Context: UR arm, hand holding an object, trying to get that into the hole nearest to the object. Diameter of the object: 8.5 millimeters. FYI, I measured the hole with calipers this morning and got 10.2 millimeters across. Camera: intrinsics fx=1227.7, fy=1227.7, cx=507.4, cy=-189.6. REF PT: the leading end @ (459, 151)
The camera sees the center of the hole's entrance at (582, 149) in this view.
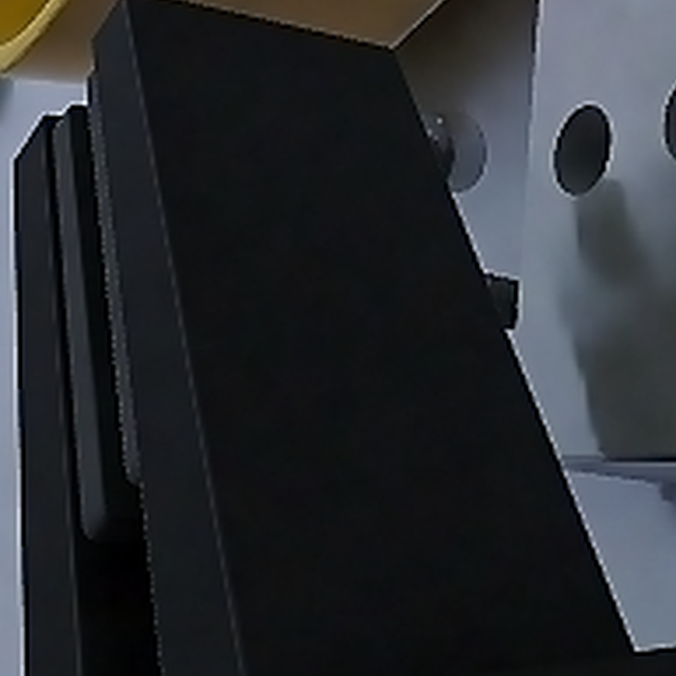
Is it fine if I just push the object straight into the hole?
Not yet. Swing the object's back end 12° up in the image and 15° farther from the camera, pivoting on its leading end. Shift the object 3.9 mm up in the image and 0.8 mm closer to the camera. Then push it straight in.
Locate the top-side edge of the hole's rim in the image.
(593, 105)
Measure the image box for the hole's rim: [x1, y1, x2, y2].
[554, 105, 611, 195]
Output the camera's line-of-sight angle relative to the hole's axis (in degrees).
53°
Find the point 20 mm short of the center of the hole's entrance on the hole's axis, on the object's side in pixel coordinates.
(437, 105)
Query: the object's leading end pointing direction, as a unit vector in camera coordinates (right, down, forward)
[0.67, 0.17, 0.72]
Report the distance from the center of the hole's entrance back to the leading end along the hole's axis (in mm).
15.3 mm
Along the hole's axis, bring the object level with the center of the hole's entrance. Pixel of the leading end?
(569, 182)
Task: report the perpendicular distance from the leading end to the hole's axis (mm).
4.0 mm
